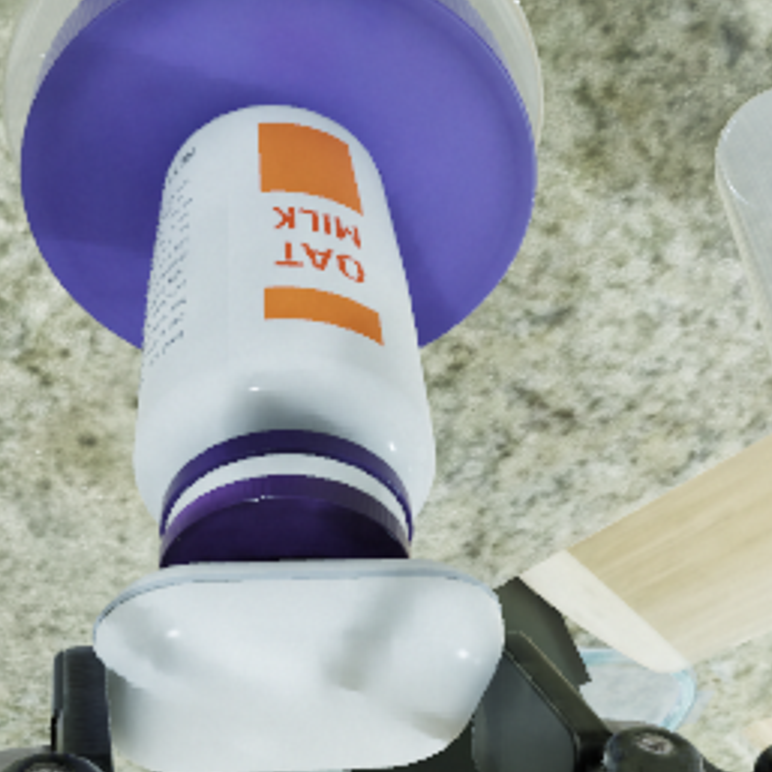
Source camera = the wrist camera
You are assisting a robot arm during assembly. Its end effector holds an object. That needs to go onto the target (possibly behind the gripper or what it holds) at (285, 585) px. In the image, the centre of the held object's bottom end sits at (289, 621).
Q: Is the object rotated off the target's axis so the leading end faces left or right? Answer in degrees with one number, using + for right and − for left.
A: -5
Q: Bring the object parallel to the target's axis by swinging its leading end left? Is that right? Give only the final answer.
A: no
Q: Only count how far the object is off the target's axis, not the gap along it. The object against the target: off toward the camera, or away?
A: away
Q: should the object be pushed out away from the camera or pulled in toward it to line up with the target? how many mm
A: pulled in toward the camera, 5.0 mm
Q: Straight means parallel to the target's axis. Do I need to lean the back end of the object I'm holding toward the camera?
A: Yes.
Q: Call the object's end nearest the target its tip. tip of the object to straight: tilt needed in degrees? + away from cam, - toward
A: +4°
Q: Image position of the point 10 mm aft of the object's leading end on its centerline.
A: (296, 678)
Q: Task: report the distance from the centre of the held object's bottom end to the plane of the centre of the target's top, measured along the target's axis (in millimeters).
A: 3.0
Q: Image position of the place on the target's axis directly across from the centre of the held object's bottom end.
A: (285, 601)
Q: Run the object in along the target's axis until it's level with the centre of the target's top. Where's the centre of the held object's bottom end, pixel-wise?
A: (288, 605)
